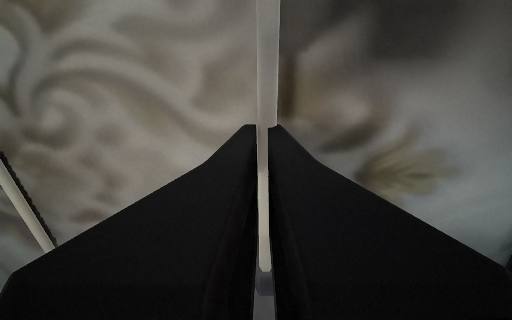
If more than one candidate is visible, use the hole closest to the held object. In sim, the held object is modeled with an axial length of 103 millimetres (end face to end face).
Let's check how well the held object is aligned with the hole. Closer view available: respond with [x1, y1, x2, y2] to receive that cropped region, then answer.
[200, 200, 320, 320]
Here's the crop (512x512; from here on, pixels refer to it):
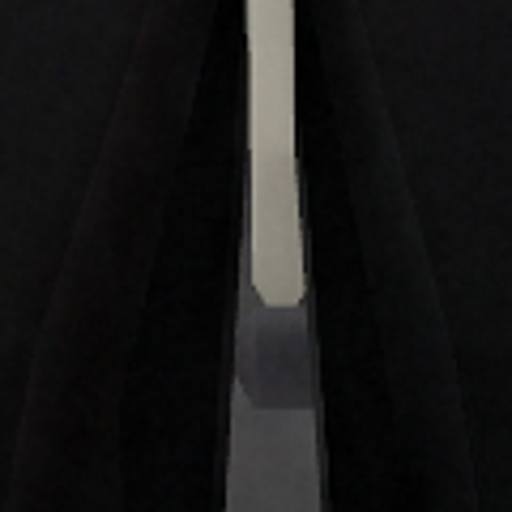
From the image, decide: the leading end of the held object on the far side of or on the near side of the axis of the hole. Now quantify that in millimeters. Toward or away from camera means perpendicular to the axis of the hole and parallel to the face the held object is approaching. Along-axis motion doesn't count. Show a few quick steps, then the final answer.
Leading end at [281, 286], hole at [284, 356]
Gap along the axis ≈ 2.2 mm
Pushed straight in, it lands at [281, 301]
Its miss has a component of 55.2 px to the far side
Scale that way ≈ 12.16 px/mm
Offset = 55.2 / 12.16 = 4.5 mm
Answer: 4.5 mm to the far side
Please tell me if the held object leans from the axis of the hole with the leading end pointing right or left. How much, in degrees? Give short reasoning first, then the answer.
Leading end at [281, 286]
30 mm back along its center line: [283, 46]
If it were straight, that would be at [274, 40]
The difference has a component of 8.6 px right
At about 15.83 px/mm, that's 8.6 / 15.83 = 0.5 mm
Its back end leans asin(0.5 / 30) = 1° that way, so its leading end points left
Answer: 1° left
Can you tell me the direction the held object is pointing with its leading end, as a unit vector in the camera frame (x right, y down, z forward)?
[0.01, 0.66, 0.75]
